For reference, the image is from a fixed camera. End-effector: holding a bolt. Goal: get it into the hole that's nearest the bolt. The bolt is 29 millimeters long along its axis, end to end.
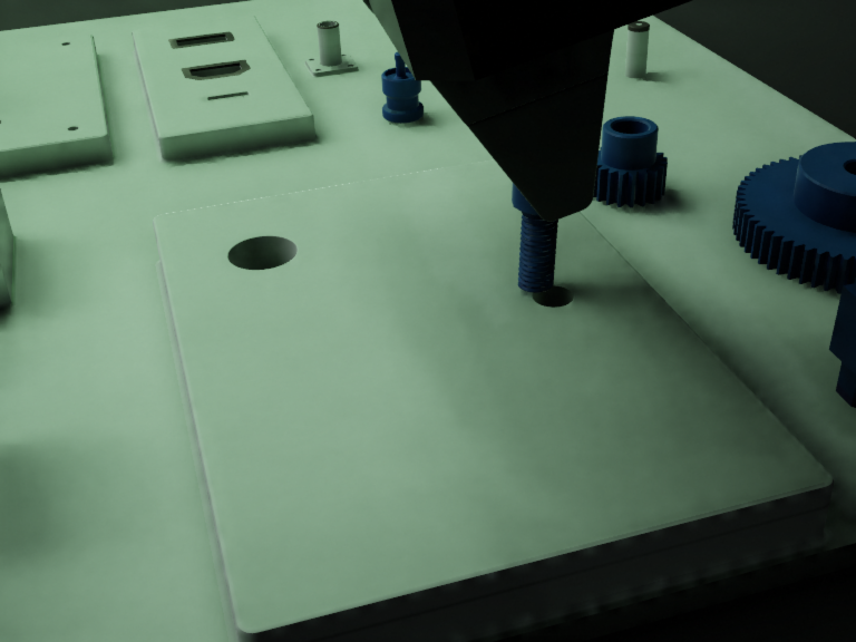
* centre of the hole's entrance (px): [553, 295]
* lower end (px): [535, 284]
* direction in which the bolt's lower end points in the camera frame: [0.00, 0.84, 0.54]
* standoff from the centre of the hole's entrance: 1.1 mm
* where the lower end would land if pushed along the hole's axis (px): [535, 288]

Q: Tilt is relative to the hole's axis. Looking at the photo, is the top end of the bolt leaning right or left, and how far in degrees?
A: Right, 1.8°

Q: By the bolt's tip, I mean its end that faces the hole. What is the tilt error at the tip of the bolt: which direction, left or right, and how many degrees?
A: Left, 1.8°

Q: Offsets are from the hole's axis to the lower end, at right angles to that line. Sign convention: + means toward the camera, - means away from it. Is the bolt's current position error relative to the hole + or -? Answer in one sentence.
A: The error is -.

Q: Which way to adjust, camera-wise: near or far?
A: Near.
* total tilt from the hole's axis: 1.9°
